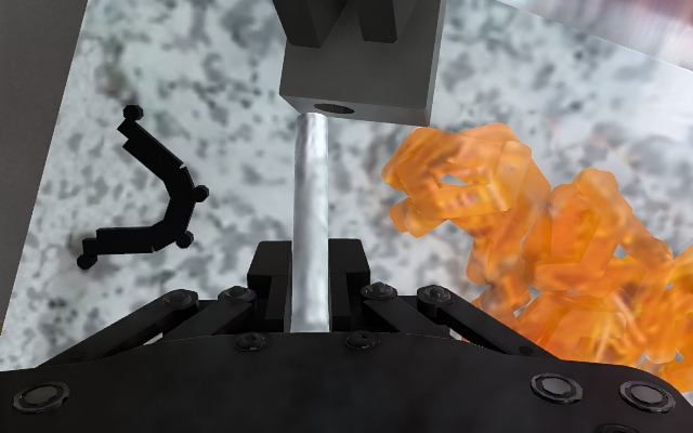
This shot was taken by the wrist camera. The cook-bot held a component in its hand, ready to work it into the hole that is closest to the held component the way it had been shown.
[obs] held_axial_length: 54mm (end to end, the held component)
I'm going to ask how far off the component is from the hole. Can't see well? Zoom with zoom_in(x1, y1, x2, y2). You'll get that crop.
zoom_in(220, 60, 410, 250)
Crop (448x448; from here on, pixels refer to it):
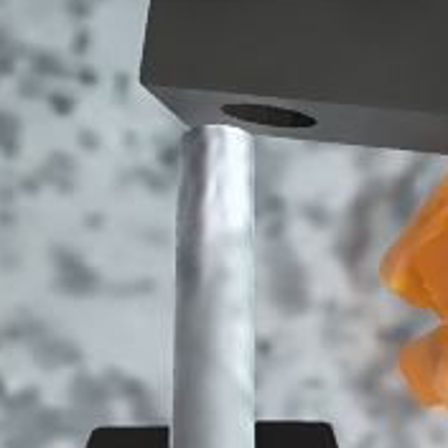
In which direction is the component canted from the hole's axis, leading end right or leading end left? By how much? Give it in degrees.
7° left
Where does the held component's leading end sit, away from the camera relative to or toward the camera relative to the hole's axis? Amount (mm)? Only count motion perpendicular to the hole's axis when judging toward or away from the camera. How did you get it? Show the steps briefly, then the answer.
Leading end at [216, 142], hole at [268, 116]
Gap along the axis ≈ 3.5 mm
Pushed straight in, it lands at [221, 109]
Its miss has a component of 0.9 px away from the camera
Scale that way ≈ 1.97 px/mm
Offset = 0.9 / 1.97 = 0.5 mm
Answer: 0.5 mm away
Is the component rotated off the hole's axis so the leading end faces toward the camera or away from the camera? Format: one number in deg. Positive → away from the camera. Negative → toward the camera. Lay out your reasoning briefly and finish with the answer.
If it were straight, the component would be seen about 80° from end-on
It's seen about 63° from end-on
Its tail end leans 80 - 63 = 17° toward the camera, so its leading end points away from the camera
Answer: 17
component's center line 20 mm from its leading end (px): [214, 322]
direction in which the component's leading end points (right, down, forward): [-0.01, -0.95, 0.30]
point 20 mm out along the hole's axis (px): [241, 305]
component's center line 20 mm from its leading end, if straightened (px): [189, 331]
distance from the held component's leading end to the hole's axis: 5.0 mm
